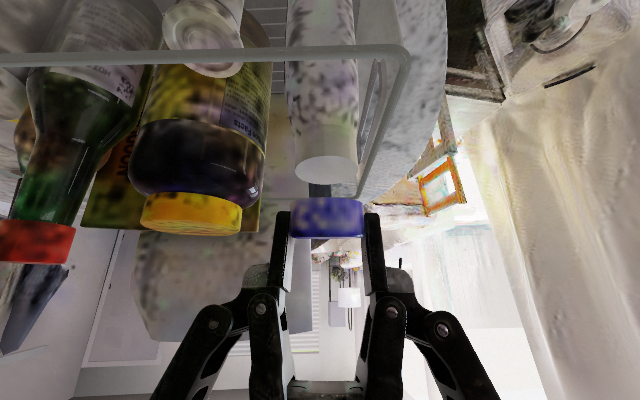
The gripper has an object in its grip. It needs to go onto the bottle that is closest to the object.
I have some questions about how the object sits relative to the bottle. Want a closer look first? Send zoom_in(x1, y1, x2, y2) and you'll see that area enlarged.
zoom_in(250, 100, 400, 250)
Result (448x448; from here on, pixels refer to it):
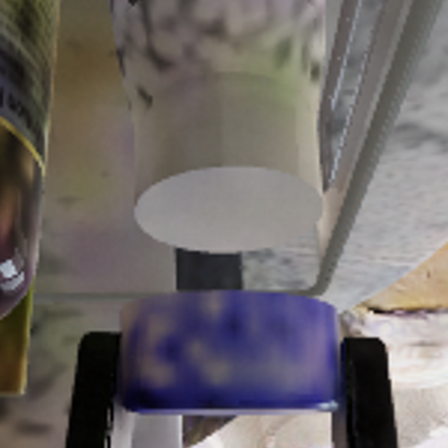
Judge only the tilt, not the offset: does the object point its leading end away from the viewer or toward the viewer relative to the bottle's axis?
toward
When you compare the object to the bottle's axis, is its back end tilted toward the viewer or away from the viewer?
away
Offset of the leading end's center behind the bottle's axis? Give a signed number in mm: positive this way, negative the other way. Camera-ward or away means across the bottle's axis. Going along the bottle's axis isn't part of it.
0.1
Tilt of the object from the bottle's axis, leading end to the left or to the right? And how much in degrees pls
0°
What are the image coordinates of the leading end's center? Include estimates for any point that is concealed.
x=228, y=311
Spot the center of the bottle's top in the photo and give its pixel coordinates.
x=228, y=215
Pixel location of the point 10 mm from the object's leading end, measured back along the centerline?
x=229, y=368
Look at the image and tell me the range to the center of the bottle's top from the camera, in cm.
13.0 cm
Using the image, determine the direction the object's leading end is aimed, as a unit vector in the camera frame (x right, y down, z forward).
[0.00, -0.98, 0.19]
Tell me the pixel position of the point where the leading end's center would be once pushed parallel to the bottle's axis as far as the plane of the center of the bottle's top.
x=227, y=215
